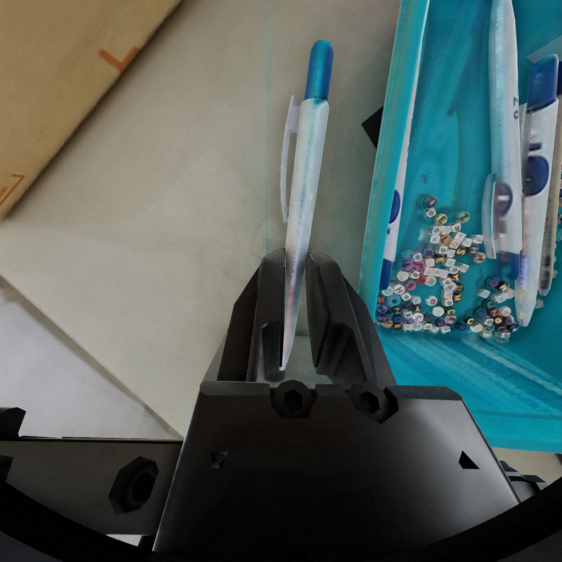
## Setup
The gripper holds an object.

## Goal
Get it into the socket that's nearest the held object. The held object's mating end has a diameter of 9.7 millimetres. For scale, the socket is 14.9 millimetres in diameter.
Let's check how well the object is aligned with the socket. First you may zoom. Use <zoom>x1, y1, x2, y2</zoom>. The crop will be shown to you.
<zoom>230, 320, 330, 420</zoom>
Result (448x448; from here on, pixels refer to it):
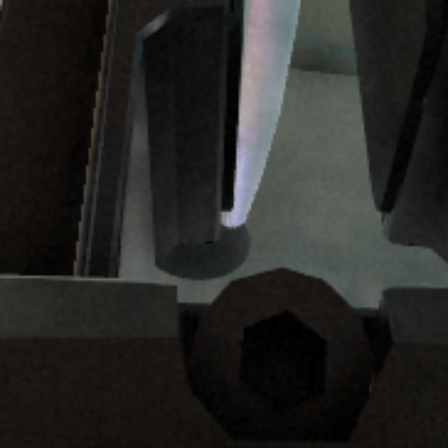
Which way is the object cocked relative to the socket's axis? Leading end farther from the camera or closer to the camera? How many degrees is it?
Closer, 0.3°
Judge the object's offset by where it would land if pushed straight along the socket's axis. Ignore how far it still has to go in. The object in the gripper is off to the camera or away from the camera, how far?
To the camera, 3.9 mm.
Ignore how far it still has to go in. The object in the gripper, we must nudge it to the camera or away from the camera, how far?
Away from the camera, 3.9 mm.
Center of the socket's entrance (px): (194, 236)
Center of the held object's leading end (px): (230, 220)
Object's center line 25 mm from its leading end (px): (252, 44)
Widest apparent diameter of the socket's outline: 113 px
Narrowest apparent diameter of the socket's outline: 81 px
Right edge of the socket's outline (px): (250, 245)
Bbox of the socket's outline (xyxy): [137, 198, 250, 280]
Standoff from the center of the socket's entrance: 6.7 mm
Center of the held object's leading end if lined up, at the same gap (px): (199, 194)
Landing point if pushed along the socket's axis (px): (224, 263)
